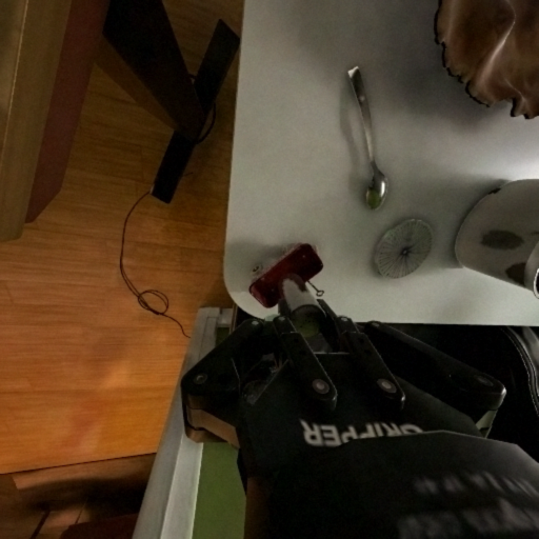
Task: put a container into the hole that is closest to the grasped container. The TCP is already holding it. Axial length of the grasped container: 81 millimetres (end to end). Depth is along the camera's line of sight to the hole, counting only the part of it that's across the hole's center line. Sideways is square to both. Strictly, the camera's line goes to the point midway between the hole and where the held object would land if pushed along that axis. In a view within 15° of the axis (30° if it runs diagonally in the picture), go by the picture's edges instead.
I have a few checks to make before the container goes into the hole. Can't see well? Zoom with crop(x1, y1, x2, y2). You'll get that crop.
crop(190, 190, 360, 360)
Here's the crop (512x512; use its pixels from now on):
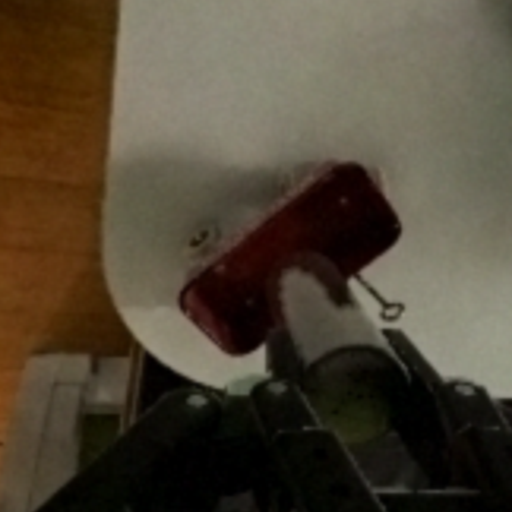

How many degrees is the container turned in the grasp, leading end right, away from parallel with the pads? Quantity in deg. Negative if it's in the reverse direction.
-2

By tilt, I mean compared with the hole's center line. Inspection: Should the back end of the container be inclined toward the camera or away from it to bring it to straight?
The back end should be inclined 11° away from the camera.
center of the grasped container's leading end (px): [302, 286]
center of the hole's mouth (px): [291, 266]
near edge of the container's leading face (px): [285, 255]

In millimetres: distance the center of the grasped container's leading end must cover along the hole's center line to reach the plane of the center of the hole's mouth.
Unclear from this far: roughly 15 to 40 mm. A closer look would settle it.
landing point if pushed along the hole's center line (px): [291, 266]
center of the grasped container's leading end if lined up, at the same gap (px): [303, 286]
